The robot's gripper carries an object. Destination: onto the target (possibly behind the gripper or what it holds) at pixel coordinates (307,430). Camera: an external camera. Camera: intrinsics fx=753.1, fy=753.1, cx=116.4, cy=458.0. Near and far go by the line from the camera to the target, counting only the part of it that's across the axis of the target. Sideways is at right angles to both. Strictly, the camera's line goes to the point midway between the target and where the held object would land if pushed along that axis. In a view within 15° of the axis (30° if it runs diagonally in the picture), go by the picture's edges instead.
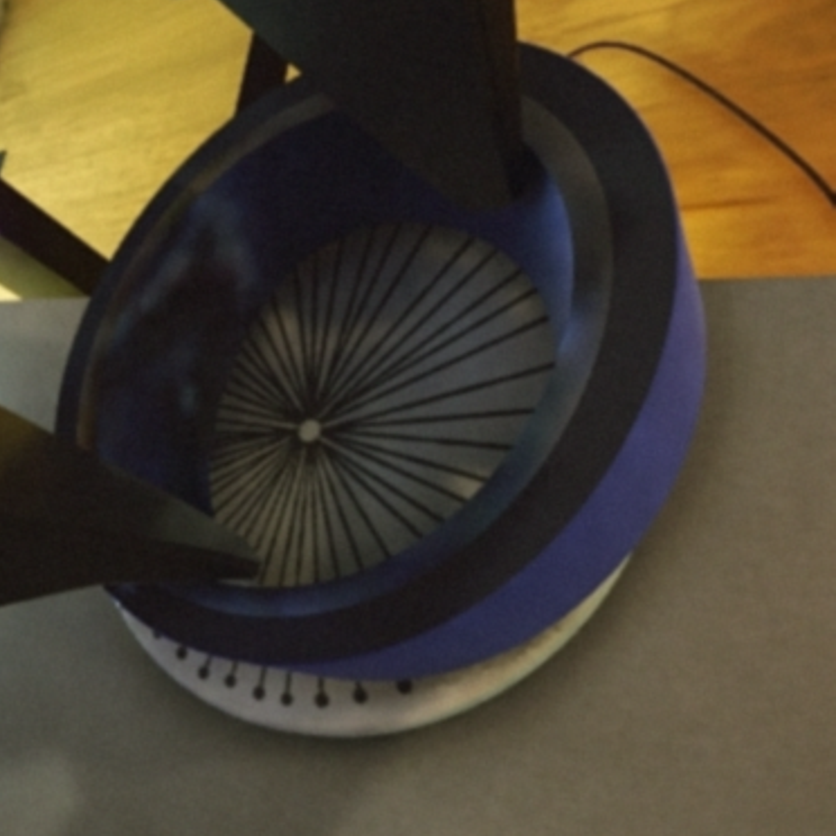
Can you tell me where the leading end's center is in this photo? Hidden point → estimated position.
(354, 390)
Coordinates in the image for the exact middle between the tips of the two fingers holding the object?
(367, 390)
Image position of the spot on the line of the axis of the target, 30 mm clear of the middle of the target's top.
(218, 365)
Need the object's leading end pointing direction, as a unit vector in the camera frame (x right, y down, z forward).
[0.65, 0.30, 0.70]
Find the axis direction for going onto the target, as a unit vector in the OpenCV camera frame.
[0.63, 0.31, 0.71]
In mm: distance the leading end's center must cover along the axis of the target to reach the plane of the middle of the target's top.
4.4 mm
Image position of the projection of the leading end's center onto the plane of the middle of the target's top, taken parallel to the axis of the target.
(364, 399)
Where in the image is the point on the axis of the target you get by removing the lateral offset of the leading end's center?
(296, 422)
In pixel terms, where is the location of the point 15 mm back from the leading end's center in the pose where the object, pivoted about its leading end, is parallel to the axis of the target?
(315, 354)
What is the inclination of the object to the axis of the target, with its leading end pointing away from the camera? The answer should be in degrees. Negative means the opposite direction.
-0.8
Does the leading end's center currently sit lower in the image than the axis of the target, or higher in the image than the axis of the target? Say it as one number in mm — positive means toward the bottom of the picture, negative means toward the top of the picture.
-10.5
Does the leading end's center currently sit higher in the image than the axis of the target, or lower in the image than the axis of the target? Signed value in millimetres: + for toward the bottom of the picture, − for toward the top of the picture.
-10.5
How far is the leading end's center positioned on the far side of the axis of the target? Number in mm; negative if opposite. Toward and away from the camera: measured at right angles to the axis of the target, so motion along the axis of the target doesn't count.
-4.8
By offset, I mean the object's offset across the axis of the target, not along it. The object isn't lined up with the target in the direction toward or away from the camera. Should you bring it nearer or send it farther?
Farther
